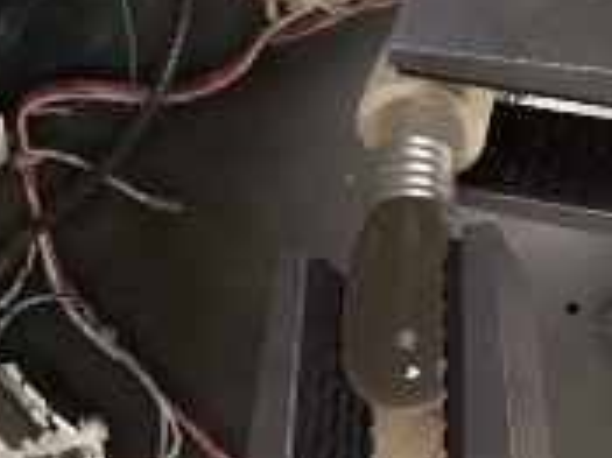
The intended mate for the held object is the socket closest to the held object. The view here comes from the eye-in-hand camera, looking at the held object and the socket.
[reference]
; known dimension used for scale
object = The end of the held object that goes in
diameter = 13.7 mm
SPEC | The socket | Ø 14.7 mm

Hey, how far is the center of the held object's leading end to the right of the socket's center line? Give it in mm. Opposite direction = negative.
-0.8

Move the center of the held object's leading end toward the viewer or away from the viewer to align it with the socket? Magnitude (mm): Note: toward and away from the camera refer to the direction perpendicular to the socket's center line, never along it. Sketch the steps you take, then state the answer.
Leading end at (413, 135), socket at (418, 133)
Gap along the axis ≈ 2.4 mm
Pushed straight in, it lands at (416, 125)
Its miss has a component of 7.6 px toward the viewer
Scale that way ≈ 4.27 px/mm
Offset = 7.6 / 4.27 = 1.8 mm
Answer: Away, 1.8 mm

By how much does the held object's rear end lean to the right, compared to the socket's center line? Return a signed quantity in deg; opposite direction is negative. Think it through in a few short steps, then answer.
Leading end at (413, 135)
30 mm back along its center line: (406, 303)
If it were straight, that would be at (365, 284)
The difference has a component of 45.7 px to the right
At about 7.23 px/mm, that's 45.7 / 7.23 = 6.3 mm
Its rear end leans asin(6.3 / 30) = 12° that way, so its leading end points to the left
Answer: +12

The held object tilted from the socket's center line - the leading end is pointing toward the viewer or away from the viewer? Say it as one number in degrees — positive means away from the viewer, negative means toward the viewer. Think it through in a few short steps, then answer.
If it were straight, the held object would be seen about 46° from end-on
It's seen about 52° from end-on
Its rear end leans 52 - 46 = 6° away from the viewer, so its leading end points toward the viewer
Answer: -6
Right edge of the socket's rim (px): (463, 147)
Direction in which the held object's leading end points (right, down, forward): [0.05, -0.71, 0.70]
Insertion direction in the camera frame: [0.24, -0.60, 0.76]
